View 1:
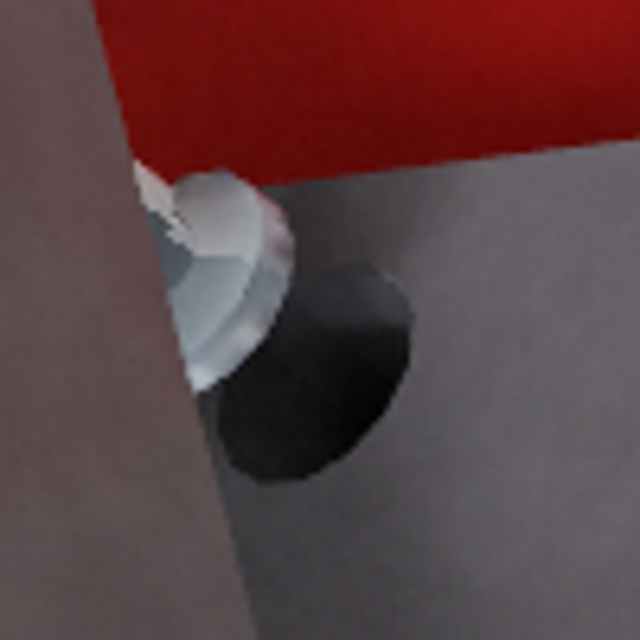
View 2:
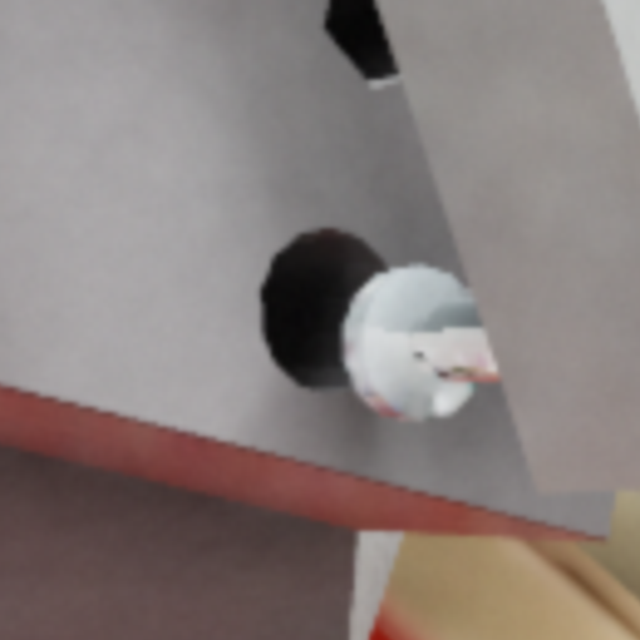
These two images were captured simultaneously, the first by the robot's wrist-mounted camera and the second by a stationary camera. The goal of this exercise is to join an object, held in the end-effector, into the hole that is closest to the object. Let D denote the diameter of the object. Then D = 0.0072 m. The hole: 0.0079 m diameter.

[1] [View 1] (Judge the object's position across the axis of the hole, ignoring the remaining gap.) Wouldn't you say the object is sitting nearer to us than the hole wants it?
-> No
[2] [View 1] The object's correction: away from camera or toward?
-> Toward the camera.
